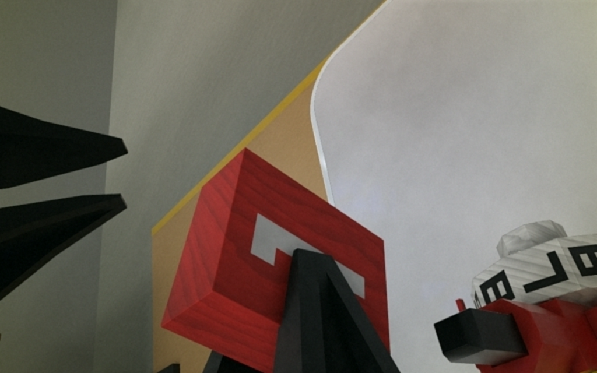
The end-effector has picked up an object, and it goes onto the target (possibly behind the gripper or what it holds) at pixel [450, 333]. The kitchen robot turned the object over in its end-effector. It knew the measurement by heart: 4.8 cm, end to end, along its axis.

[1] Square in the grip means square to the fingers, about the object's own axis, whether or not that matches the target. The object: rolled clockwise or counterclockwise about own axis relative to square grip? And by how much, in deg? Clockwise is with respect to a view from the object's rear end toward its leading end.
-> 5.4 degrees counterclockwise
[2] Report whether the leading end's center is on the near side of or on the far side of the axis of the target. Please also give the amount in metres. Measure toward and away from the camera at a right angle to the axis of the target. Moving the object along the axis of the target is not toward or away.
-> 0.0079 m to the far side
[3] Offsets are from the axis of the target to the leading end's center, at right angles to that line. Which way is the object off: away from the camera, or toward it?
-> away
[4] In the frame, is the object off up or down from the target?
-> up
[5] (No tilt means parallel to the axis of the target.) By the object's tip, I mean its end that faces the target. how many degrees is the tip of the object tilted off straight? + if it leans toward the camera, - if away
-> +5.8°
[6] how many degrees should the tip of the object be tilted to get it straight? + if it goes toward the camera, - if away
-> -5.8°
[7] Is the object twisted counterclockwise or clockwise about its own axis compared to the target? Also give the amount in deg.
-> 5.4 degrees counterclockwise
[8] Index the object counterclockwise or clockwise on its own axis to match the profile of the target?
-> Clockwise
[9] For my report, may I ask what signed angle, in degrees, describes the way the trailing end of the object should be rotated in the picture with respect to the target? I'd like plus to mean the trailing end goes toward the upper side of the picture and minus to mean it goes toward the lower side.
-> -17.2°
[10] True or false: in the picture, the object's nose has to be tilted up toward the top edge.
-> True
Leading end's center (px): (360, 316)
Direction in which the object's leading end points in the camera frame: [0.75, 0.50, 0.42]
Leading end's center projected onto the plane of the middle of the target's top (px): (427, 324)
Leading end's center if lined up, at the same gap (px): (383, 325)
